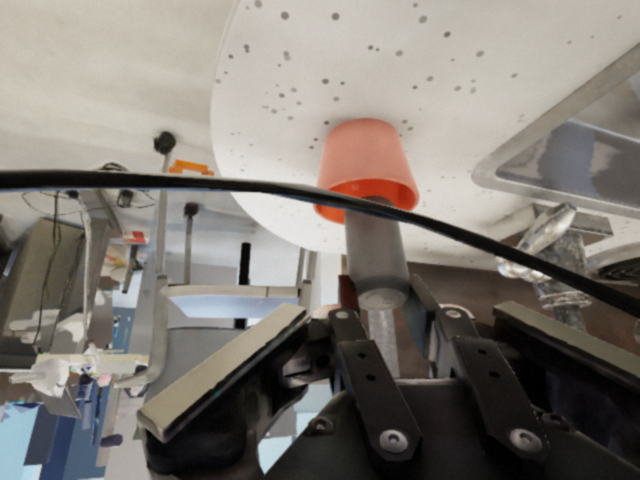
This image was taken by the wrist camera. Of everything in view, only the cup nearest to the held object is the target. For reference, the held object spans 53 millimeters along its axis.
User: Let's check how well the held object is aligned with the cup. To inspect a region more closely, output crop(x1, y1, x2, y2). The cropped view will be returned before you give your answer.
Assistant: crop(260, 160, 470, 370)
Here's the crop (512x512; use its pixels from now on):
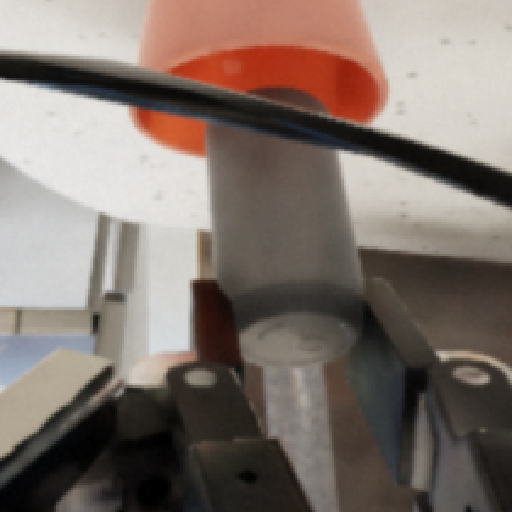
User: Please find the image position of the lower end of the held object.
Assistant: (267, 125)
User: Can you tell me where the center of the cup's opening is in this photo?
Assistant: (256, 110)
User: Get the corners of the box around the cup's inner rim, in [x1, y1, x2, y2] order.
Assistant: [137, 47, 379, 159]
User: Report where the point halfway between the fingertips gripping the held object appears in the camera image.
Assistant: (285, 315)
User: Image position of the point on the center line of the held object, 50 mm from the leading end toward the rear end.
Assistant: (293, 326)
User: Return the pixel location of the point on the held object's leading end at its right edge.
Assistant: (329, 118)
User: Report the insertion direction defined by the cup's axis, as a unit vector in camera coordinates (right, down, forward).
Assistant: [-0.01, -0.93, 0.37]
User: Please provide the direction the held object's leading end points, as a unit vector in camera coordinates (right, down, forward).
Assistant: [-0.01, -0.80, 0.60]
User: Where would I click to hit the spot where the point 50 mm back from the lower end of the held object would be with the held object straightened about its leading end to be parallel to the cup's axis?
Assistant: (282, 350)
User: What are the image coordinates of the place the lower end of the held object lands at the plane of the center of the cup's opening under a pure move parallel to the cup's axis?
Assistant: (266, 108)
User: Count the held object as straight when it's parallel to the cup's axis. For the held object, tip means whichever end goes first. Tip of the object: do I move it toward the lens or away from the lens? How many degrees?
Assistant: Toward the lens, 15°
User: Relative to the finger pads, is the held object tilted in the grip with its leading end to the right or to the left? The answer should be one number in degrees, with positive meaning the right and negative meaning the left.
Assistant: 0
